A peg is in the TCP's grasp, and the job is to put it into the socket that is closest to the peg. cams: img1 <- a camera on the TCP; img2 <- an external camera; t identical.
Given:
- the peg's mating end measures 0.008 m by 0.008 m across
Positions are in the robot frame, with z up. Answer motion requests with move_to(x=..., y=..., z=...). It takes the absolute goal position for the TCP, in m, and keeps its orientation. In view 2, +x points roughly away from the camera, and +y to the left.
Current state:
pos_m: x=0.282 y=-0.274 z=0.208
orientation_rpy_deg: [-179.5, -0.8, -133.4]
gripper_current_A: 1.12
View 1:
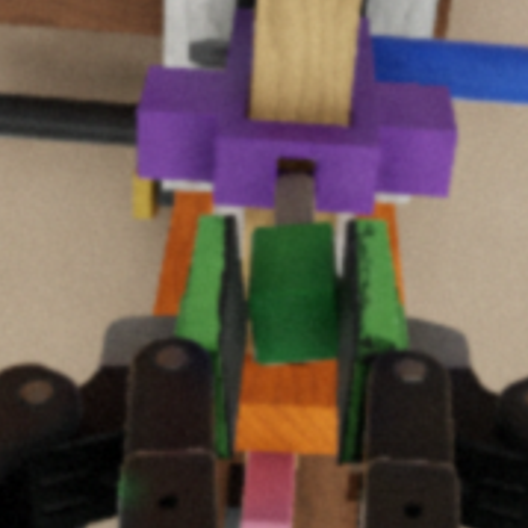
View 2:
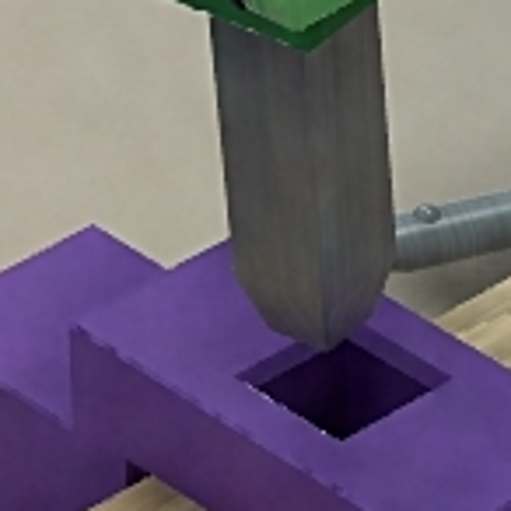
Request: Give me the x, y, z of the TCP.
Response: x=0.282 y=-0.274 z=0.208
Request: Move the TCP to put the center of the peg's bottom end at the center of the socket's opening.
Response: move_to(x=0.284, y=-0.275, z=0.203)
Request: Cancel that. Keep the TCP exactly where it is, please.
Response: move_to(x=0.282, y=-0.274, z=0.208)
